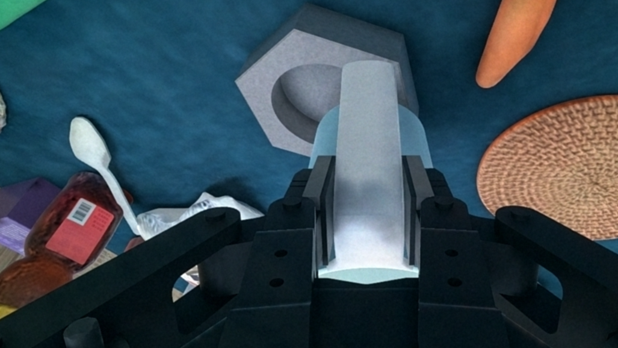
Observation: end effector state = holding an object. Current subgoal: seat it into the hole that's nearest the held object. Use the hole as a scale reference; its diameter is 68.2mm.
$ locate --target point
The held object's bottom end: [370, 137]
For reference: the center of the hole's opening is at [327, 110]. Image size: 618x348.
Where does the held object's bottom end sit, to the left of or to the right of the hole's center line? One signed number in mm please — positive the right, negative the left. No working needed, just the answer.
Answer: +29

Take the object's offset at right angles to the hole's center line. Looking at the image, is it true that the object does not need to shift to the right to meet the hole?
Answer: Yes

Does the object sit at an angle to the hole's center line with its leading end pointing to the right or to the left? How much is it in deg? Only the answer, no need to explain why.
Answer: 7.4° left

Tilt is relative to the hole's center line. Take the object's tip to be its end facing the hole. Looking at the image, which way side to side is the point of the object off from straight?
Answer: Left

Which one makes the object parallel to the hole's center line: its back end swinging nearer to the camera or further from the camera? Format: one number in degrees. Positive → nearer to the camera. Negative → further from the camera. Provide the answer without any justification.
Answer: -3.2

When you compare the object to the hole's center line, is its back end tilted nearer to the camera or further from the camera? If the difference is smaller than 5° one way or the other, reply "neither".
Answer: neither

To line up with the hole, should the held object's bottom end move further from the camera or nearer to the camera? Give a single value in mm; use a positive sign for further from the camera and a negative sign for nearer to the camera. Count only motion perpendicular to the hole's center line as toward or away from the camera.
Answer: -7

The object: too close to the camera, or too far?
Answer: Too far
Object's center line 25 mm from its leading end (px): [370, 169]
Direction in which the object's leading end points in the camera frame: [0.00, -0.71, 0.70]
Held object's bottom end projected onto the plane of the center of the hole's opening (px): [371, 129]
